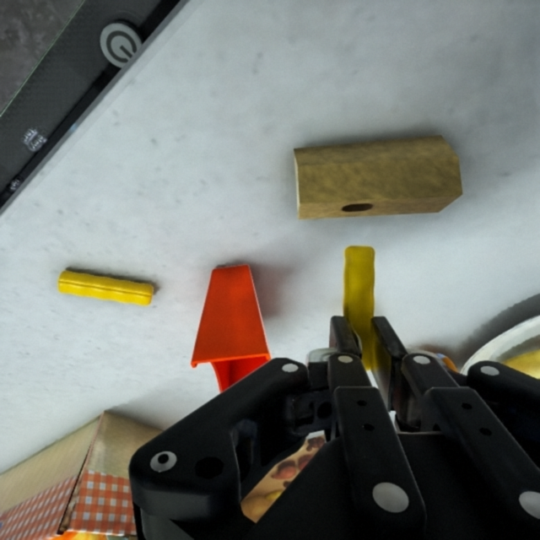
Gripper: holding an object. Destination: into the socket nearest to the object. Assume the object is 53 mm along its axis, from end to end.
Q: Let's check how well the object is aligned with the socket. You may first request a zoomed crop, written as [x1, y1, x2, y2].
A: [250, 160, 460, 370]
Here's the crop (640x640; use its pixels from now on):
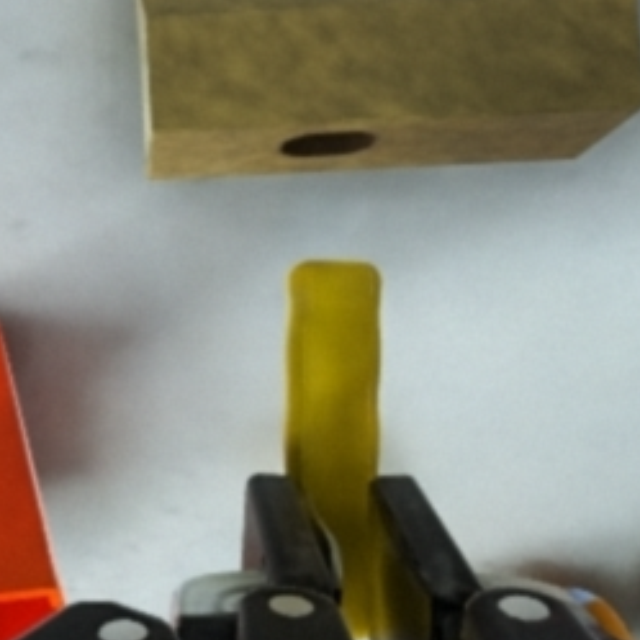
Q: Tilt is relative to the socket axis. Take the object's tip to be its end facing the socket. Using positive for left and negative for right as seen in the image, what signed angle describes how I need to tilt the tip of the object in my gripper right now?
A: 5°
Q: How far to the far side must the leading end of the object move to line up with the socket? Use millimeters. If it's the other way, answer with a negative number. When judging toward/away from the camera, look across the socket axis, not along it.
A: 8.4
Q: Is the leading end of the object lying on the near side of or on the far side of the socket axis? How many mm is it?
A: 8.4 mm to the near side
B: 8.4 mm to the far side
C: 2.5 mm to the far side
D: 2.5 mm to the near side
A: A
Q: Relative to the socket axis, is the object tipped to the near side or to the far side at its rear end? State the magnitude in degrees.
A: far side, 6°
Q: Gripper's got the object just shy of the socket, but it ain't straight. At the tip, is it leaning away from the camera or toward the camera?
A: Toward
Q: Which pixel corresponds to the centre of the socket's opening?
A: (327, 144)
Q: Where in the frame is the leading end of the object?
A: (333, 261)
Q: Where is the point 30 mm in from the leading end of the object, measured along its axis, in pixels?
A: (330, 472)
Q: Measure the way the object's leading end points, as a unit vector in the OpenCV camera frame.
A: [0.02, -1.00, 0.02]
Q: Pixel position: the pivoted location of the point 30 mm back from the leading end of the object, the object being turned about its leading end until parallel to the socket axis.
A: (348, 473)
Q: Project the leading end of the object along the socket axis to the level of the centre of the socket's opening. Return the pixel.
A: (323, 128)
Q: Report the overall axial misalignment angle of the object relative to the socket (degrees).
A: 8°
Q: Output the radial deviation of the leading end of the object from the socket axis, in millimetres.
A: 8.4 mm
